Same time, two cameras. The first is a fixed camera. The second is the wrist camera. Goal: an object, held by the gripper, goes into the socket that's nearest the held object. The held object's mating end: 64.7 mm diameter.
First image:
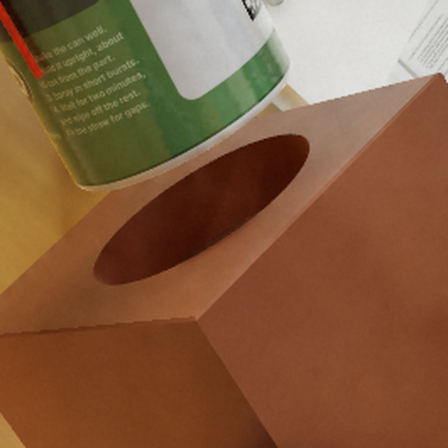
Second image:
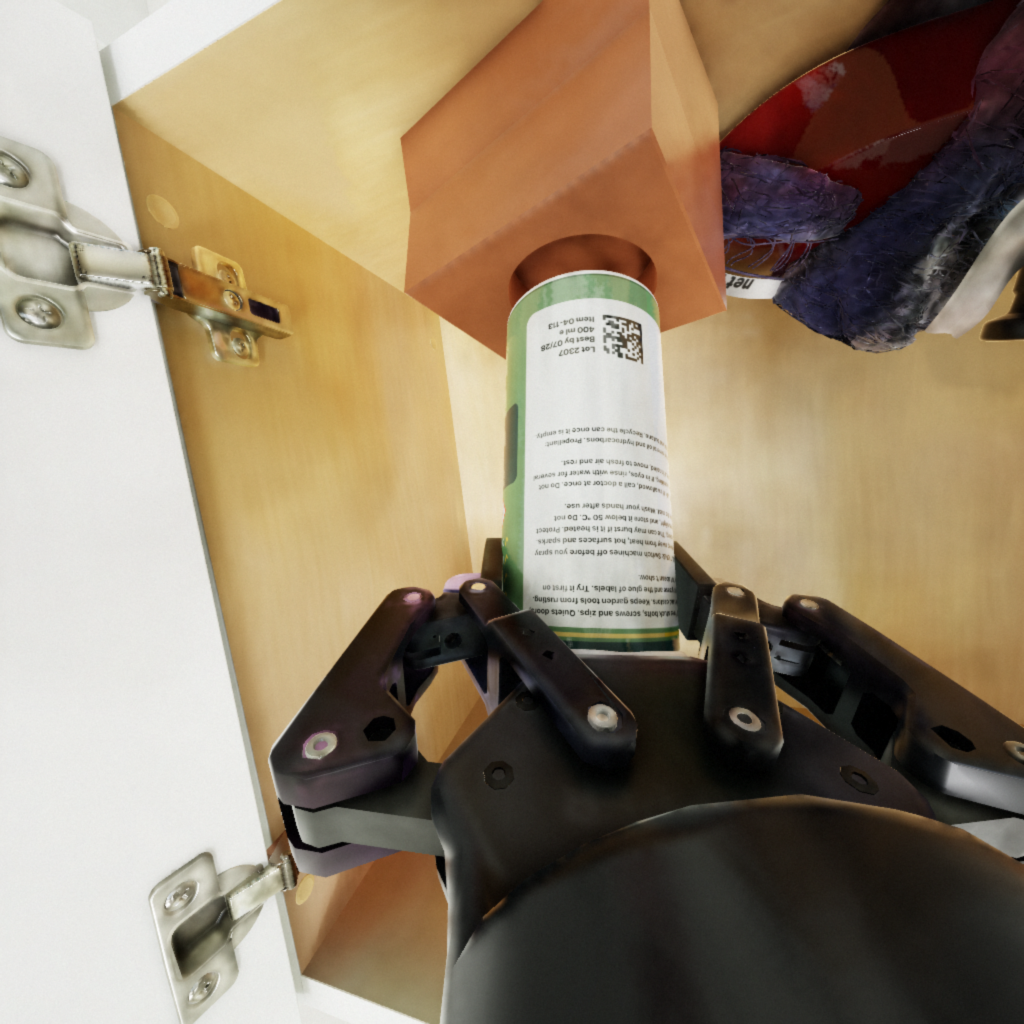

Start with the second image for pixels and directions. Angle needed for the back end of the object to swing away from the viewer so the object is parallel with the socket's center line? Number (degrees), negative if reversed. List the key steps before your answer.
If it were straight, the object would be seen about 57° from end-on
It's seen about 54° from end-on
Its back end leans 57 - 54 = 3° toward the viewer, so its leading end points away from the viewer
So: +3

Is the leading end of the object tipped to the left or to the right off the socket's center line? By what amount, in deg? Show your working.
Leading end at (580, 325)
50 mm back along its center line: (582, 431)
If it were straight, that would be at (579, 434)
The difference has a component of 2.8 px to the right
At about 2.42 px/mm, that's 2.8 / 2.42 = 1.2 mm
Its back end leans asin(1.2 / 50) = 1° that way, so its leading end points to the left
So: 1° left

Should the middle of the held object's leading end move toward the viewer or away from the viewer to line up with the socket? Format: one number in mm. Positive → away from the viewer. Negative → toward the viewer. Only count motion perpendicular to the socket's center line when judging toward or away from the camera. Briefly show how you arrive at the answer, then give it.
The second image: leading end at (580, 325), socket at (580, 294)
The first image: leading end at (184, 127), socket at (198, 208)
Let g be the gap along the axis, d the offset away from the second image's camera, and s the offset to the right in the second image
s ≈ 0.3 mm
In the second image it looks 11.9 mm out along the axis: 0.8 g + 0.6 d = 11.9
In the first image it looks 8.1 mm across the axis (right is positive): -1.0 d + 0.09 s = 8.1
Solving: g = 20.9 mm, d = -8.1 mm
So: +8.1
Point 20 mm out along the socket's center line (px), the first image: (160, 147)
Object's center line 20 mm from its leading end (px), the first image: (149, 62)
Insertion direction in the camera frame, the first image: [0.55, 0.75, 0.36]
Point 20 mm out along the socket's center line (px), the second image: (580, 333)
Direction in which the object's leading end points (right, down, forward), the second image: [0.02, -0.98, 0.20]
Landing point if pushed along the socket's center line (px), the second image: (581, 281)
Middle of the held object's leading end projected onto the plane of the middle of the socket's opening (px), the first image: (223, 191)

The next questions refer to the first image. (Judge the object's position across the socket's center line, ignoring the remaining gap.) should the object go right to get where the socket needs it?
no

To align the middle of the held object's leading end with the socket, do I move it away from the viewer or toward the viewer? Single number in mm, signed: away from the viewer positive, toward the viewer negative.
-0.5
